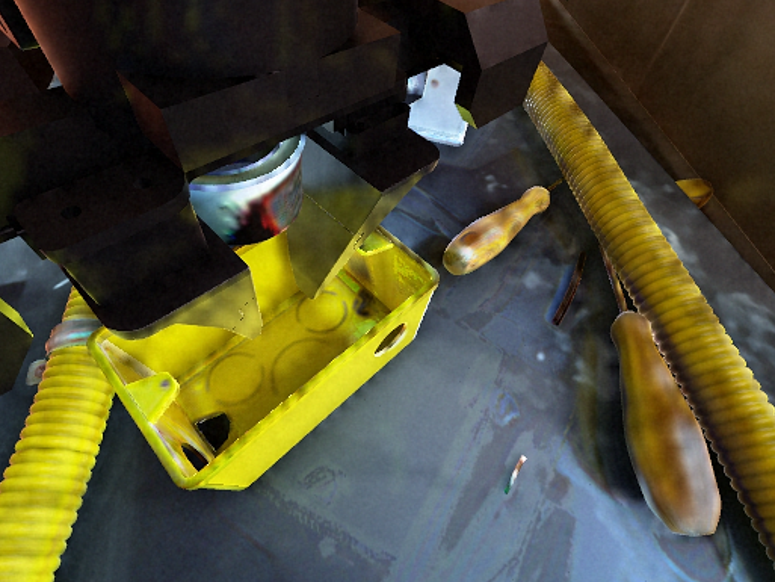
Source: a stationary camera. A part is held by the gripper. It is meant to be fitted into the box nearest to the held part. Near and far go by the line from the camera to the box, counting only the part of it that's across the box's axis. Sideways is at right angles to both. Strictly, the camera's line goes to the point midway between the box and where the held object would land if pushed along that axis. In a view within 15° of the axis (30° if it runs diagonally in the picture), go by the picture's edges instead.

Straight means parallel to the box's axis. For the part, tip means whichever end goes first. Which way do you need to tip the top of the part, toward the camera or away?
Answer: away
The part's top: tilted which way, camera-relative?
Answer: Toward the camera.
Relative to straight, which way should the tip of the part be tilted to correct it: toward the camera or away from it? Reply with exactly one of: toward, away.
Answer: toward
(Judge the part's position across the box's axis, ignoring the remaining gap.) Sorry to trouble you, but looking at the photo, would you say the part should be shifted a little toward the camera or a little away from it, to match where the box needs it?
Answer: toward
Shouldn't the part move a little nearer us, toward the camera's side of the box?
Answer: Yes
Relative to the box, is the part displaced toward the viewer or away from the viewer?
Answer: Away from the viewer
